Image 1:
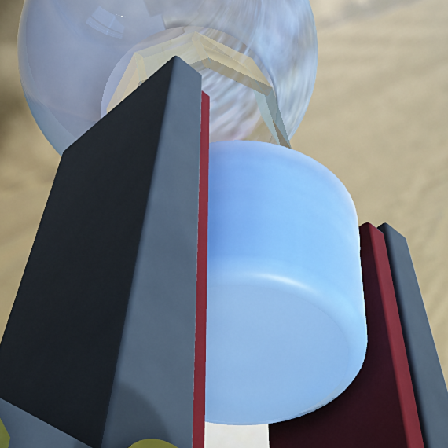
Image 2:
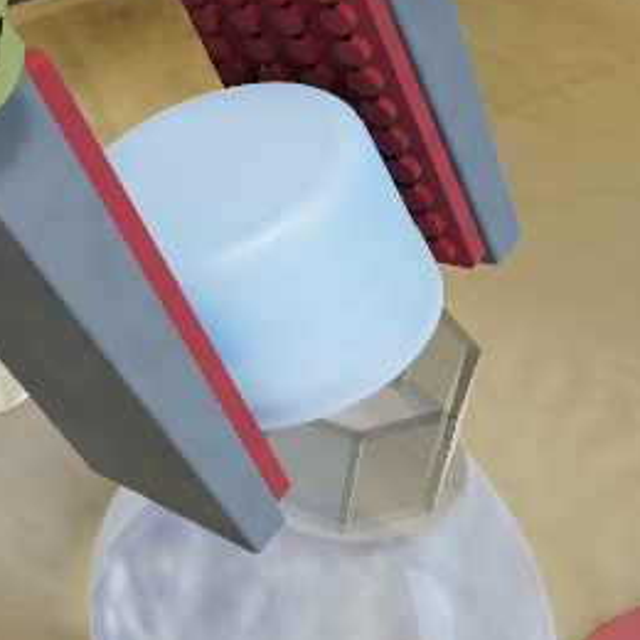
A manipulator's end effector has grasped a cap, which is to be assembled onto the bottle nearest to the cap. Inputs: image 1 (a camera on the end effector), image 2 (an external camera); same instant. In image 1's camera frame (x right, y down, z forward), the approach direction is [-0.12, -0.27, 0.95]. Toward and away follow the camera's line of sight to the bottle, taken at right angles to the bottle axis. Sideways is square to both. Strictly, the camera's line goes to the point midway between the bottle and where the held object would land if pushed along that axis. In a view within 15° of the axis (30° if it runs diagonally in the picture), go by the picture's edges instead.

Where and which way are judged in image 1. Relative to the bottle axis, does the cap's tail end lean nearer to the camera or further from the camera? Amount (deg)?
further, 19 deg

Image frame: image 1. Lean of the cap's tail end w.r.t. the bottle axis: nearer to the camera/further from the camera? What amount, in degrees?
further, 19 deg

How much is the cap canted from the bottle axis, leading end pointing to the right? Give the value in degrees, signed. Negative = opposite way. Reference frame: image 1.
15

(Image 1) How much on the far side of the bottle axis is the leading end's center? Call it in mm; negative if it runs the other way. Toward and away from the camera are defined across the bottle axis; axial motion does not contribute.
9

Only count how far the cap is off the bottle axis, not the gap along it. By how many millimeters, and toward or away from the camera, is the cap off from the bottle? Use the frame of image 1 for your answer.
9 mm away from the camera.
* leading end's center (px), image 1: [240, 223]
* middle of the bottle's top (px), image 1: [201, 148]
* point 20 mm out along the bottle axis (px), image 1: [219, 199]
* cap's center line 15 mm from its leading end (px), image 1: [238, 309]
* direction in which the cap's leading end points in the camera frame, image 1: [0.04, -0.62, 0.78]
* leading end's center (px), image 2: [278, 323]
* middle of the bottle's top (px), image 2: [344, 345]
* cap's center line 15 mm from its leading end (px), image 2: [222, 223]
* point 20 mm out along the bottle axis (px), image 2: [363, 221]
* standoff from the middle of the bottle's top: 9 mm
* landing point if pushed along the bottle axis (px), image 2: [273, 377]
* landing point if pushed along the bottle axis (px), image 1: [231, 198]
